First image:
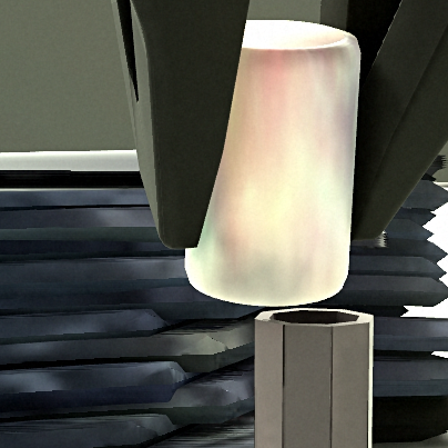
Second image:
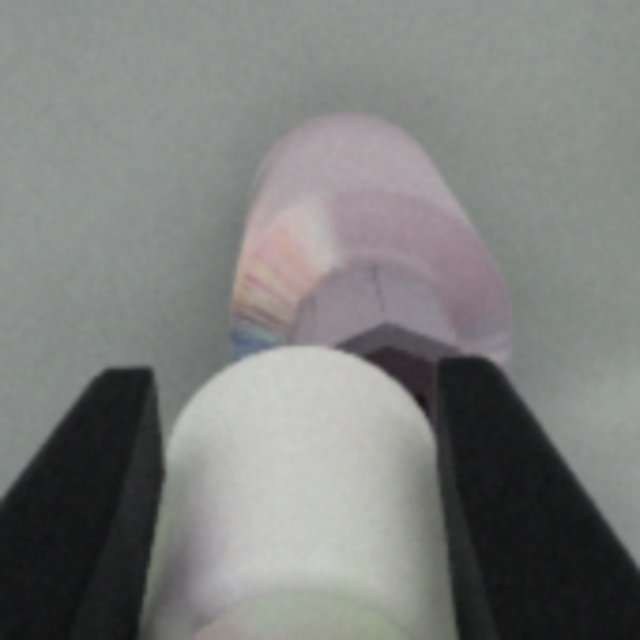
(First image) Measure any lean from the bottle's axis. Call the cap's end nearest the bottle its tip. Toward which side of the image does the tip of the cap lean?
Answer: Left
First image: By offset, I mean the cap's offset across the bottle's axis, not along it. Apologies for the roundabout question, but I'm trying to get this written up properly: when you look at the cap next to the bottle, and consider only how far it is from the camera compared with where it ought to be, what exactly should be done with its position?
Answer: Move it farther from the camera
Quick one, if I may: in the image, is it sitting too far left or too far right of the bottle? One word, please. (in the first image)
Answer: left
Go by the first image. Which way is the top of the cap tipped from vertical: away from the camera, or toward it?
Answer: toward
